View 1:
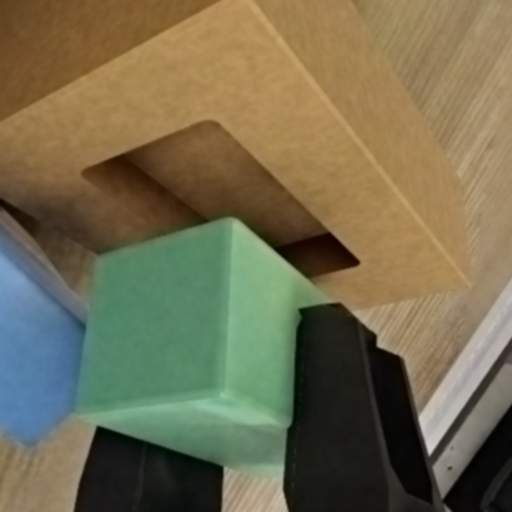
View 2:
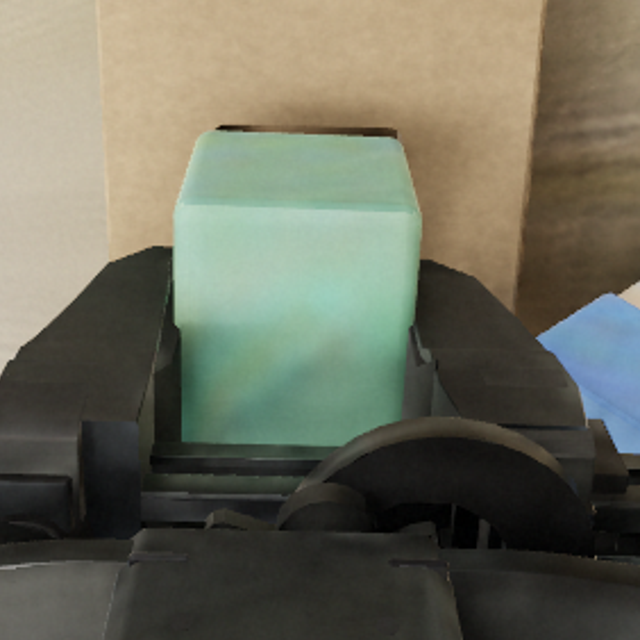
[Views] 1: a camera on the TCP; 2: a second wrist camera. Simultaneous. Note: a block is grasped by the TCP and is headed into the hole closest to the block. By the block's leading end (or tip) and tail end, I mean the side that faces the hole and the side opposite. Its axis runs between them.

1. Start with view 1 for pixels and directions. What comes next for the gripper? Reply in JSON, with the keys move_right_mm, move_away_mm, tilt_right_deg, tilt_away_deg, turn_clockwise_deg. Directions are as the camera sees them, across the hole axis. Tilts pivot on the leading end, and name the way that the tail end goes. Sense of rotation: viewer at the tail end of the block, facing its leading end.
{"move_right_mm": -3.6, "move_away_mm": -2.6, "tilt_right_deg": 0, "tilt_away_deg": 0, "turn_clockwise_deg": -1}
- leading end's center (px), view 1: (249, 298)
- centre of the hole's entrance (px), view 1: (234, 223)
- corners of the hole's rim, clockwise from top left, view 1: (76, 173), (210, 114), (364, 264), (250, 292)
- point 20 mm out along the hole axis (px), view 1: (230, 313)
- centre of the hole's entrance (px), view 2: (304, 299)
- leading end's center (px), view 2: (293, 318)
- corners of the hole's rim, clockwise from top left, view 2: (210, 124), (405, 128), (386, 454), (214, 450)
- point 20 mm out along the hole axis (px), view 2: (303, 357)
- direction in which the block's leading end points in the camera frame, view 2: [0.01, -0.37, 0.93]
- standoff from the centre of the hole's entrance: 15.4 mm
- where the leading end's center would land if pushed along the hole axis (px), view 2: (295, 276)
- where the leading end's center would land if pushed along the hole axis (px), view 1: (251, 230)
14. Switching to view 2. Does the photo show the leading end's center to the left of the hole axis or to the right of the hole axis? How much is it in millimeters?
left, 1.6 mm
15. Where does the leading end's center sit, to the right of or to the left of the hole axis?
left
